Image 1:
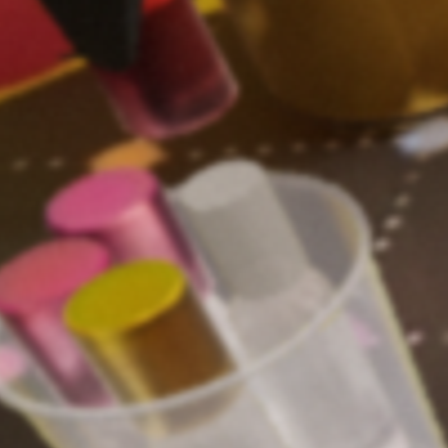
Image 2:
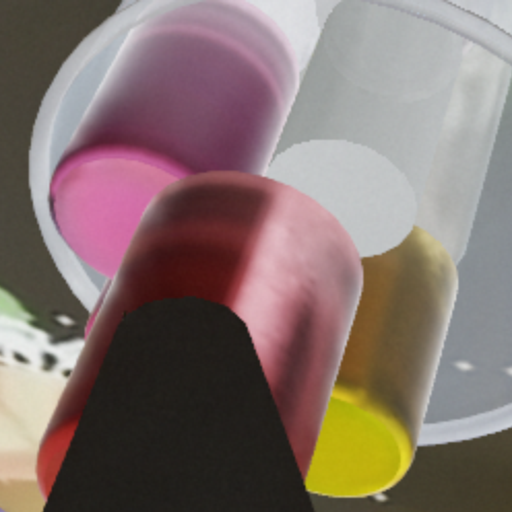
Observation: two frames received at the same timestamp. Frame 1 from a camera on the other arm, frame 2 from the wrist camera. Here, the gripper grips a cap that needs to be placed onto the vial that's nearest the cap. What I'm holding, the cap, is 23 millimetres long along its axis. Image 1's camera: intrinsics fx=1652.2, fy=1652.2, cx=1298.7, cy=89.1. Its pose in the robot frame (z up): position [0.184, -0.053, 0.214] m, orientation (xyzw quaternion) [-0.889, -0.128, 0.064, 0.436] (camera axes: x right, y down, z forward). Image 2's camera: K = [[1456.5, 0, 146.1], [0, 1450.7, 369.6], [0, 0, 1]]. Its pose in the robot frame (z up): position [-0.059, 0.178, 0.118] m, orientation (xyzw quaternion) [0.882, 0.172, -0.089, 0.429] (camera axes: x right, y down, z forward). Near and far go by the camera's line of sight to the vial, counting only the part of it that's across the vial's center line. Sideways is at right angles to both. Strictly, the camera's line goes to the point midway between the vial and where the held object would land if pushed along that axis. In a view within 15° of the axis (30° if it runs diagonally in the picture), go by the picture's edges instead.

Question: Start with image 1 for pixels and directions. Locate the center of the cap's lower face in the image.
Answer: [181, 106]
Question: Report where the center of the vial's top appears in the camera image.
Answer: [221, 184]
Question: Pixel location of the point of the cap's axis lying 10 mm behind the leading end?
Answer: [155, 57]
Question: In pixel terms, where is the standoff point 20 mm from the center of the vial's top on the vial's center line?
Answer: [171, 90]
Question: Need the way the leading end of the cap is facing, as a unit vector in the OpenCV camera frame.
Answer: [0.00, 0.79, 0.61]
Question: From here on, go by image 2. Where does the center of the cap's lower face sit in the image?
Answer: [249, 260]
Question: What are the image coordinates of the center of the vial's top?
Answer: [338, 200]
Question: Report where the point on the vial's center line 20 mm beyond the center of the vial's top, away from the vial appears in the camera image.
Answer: [276, 382]
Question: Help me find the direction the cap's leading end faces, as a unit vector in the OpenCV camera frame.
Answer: [0.30, -0.73, 0.62]
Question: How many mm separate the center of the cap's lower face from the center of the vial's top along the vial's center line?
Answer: 13.1 mm
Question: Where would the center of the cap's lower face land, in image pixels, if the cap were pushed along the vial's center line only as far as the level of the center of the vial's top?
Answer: [292, 146]
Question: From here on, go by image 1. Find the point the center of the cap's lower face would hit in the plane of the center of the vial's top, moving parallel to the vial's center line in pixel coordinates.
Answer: [212, 166]
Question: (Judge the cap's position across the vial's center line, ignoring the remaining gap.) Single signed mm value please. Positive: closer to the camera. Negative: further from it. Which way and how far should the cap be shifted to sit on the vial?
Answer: 6.1
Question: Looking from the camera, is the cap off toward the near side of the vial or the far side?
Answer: Far side
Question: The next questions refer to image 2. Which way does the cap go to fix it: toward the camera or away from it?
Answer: Away from the camera, 3.8 mm.
